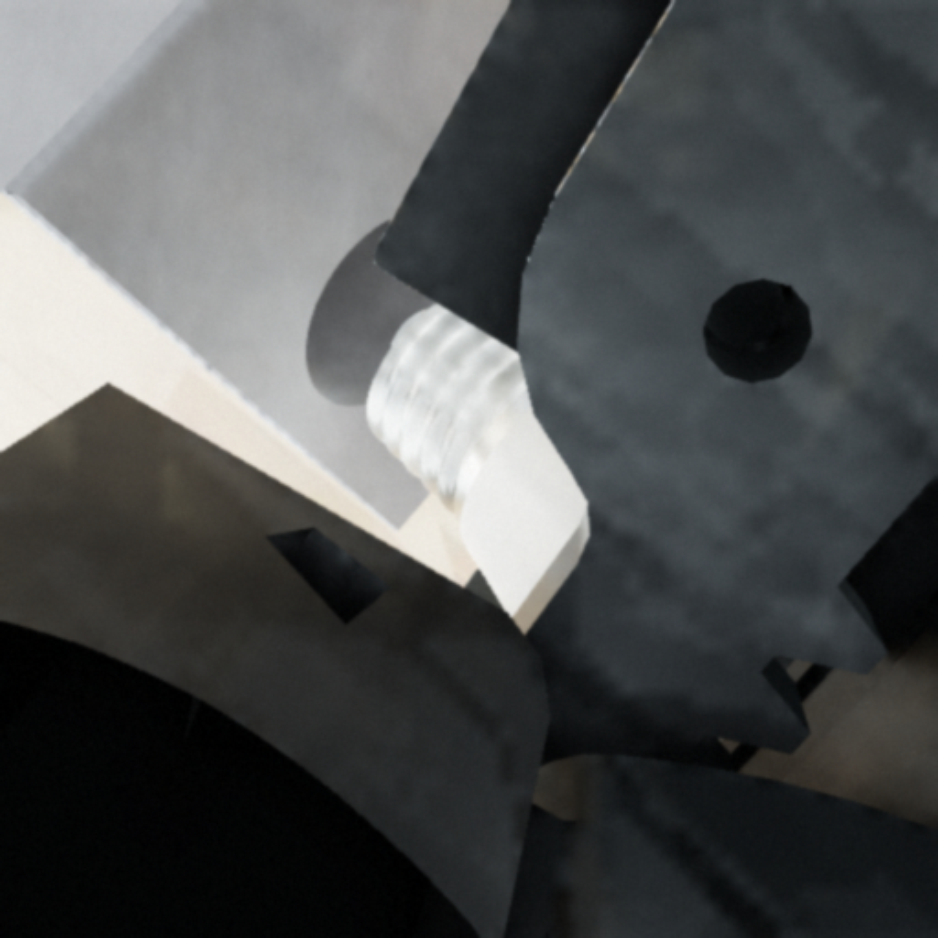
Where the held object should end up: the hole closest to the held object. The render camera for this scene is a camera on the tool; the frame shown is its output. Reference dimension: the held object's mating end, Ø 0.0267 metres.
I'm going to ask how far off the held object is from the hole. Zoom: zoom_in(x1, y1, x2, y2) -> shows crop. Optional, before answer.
zoom_in(130, 110, 630, 610)
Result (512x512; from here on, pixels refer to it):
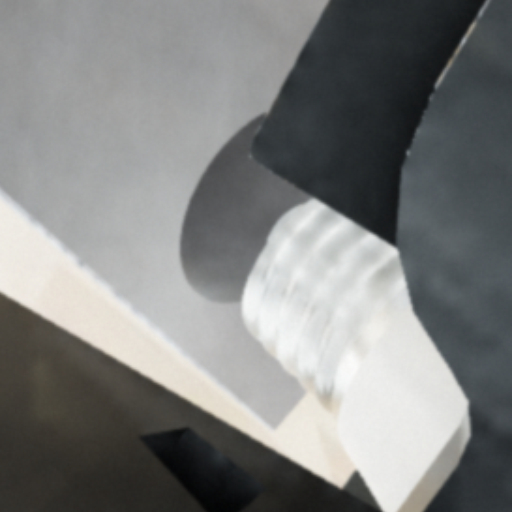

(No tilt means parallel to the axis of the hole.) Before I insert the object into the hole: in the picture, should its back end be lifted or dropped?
Lifted

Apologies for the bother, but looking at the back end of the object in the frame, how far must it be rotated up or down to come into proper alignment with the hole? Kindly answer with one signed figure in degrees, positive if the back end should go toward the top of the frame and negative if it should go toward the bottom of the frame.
+6°

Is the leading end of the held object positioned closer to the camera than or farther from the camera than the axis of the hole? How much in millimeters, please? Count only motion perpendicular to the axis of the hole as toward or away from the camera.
Farther, 4.6 mm

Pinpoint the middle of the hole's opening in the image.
[268, 207]

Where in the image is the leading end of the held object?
[287, 226]

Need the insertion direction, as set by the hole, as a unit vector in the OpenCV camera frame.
[-0.71, -0.54, 0.45]

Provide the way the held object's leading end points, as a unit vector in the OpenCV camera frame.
[-0.65, -0.63, 0.43]

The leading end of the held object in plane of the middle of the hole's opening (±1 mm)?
Yes

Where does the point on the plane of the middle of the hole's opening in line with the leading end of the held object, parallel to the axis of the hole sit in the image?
[282, 223]

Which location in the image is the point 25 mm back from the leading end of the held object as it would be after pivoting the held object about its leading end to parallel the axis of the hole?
[430, 327]

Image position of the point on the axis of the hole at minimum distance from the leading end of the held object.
[273, 211]
